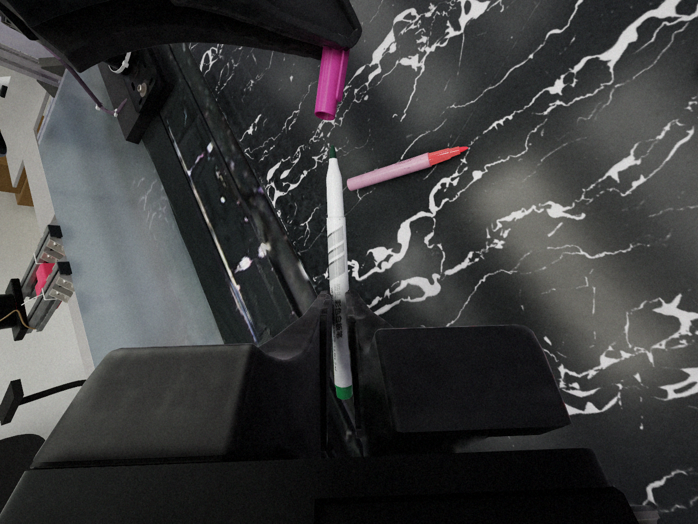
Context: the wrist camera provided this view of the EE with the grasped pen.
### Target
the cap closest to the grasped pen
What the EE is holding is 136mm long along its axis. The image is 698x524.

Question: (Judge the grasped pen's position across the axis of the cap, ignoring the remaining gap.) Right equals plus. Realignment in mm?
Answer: -6.0 mm

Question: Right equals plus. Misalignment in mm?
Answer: 6.0 mm

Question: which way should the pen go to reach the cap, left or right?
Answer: left

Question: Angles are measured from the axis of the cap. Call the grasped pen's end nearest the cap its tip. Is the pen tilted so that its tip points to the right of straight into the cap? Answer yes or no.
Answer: no

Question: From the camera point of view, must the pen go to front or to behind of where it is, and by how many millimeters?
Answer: To behind, 6.0 mm
